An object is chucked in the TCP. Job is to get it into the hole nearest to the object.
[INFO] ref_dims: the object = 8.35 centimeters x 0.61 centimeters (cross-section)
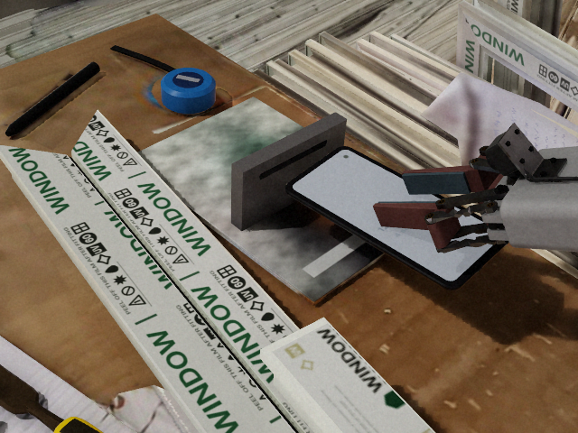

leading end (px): [312, 166]
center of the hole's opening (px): [294, 159]
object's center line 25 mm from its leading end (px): [333, 178]
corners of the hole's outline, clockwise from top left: [259, 174], [327, 139], [326, 145], [259, 180]
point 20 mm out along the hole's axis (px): [309, 169]
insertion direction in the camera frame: [-0.68, -0.51, 0.53]
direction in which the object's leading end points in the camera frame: [-0.72, -0.45, 0.53]
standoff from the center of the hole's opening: 20.7 mm
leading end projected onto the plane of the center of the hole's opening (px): [296, 155]
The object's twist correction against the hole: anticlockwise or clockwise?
The twist correction is clockwise.
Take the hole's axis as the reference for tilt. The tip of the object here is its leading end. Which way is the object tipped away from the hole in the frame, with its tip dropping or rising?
dropping
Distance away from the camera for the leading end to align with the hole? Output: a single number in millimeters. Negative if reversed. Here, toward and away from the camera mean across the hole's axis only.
-0.3
